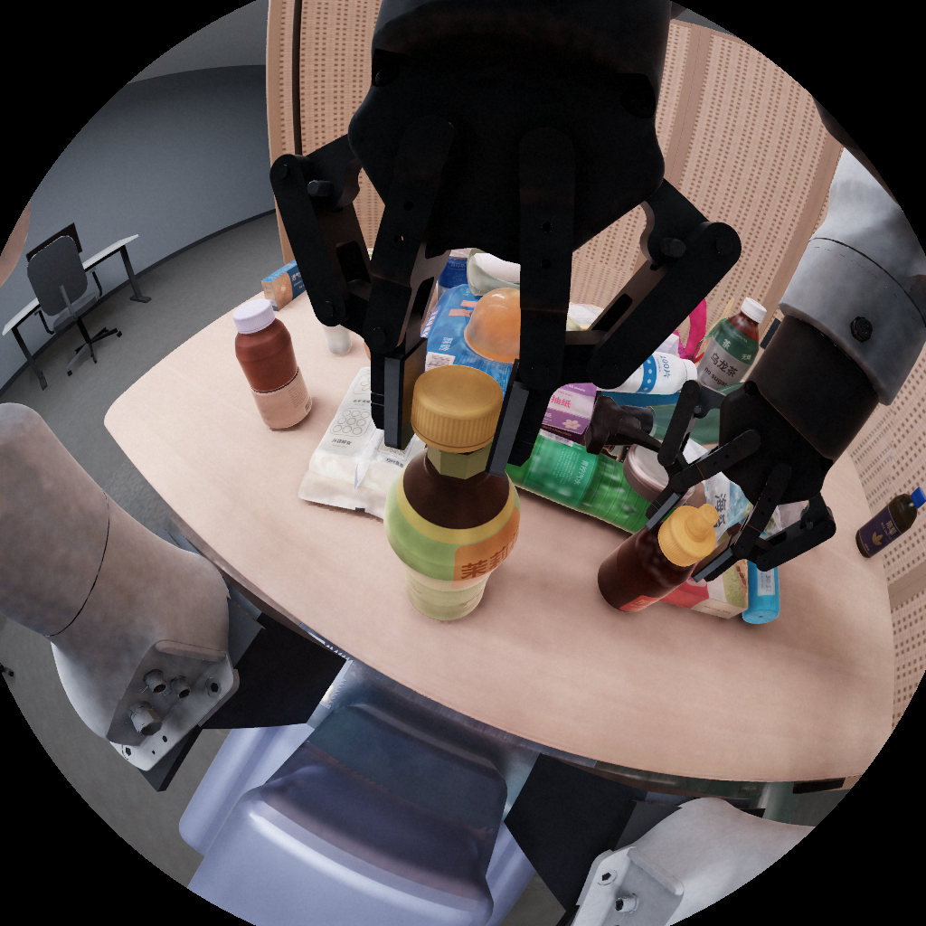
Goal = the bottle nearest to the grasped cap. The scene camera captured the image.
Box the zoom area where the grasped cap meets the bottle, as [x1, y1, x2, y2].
[380, 360, 540, 520]
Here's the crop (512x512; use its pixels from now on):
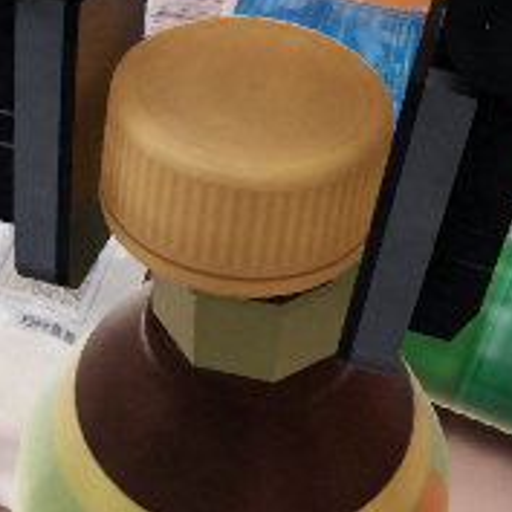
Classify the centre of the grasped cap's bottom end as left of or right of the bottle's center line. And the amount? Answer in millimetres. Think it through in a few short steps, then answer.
Lower end at [238, 202], bottle at [260, 230]
Gap along the axis ≈ 7.0 mm
Pushed straight on, it lands at [235, 244]
Its miss has a component of 24.2 px left
Scale that way ≈ 8.34 px/mm
Offset = 24.2 / 8.34 = 2.9 mm
Final answer: 2.9 mm left
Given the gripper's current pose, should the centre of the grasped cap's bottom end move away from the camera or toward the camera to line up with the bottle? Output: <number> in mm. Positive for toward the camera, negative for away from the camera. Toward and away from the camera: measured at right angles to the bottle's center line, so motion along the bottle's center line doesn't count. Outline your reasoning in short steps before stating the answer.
Lower end at [238, 202], bottle at [260, 230]
Gap along the axis ≈ 7.0 mm
Pushed straight on, it lands at [235, 244]
Its miss has a component of 15.5 px toward the camera
Scale that way ≈ 6.07 px/mm
Offset = 15.5 / 6.07 = 2.6 mm
Final answer: -2.6
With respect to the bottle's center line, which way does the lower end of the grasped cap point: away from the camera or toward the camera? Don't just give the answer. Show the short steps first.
If it were straight, the grasped cap would be seen about 45° from end-on
It's seen about 49° from end-on
Its top leans 49 - 45 = 4° away from the camera, so its lower end points toward the camera
Final answer: Toward
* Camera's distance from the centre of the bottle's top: 13.5 cm
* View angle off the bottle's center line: 44 degrees
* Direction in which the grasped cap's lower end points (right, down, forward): [-0.11, 0.67, 0.74]
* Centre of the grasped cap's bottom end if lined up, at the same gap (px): [265, 189]
